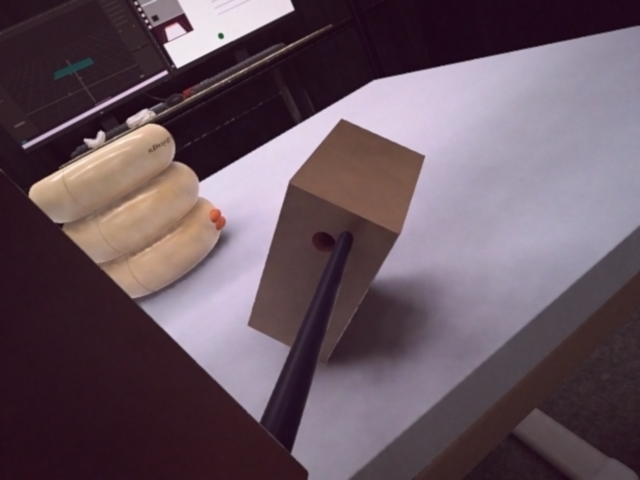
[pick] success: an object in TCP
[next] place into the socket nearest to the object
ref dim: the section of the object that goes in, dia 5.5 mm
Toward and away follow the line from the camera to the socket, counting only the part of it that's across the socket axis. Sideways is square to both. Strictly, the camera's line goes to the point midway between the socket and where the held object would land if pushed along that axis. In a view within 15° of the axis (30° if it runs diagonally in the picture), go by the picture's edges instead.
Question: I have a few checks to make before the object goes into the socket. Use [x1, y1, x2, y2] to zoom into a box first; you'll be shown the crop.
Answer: [290, 160, 430, 300]
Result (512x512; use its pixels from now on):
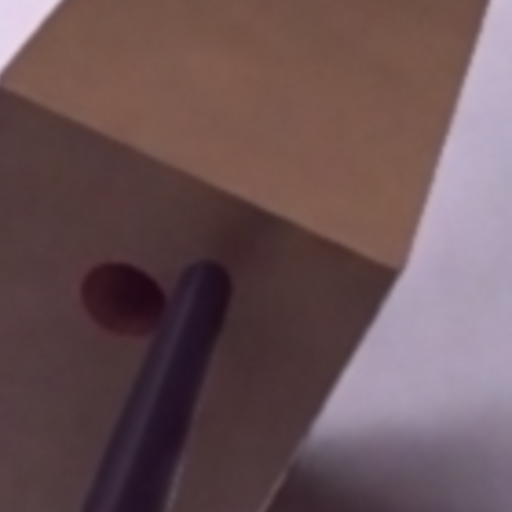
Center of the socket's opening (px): [123, 300]
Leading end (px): [209, 272]
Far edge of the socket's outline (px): [108, 330]
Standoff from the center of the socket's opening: 1 mm
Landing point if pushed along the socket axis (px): [212, 266]
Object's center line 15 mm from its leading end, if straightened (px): [148, 395]
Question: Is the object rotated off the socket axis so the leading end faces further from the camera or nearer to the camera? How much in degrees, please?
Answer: 3 deg further
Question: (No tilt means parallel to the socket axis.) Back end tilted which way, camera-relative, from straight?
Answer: Toward the camera.
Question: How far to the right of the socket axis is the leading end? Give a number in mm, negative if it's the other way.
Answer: +5
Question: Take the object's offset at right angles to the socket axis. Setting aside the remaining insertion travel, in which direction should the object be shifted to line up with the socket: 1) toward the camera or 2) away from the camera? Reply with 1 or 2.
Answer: 2
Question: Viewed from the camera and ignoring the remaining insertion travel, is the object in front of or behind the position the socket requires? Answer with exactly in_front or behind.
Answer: in_front
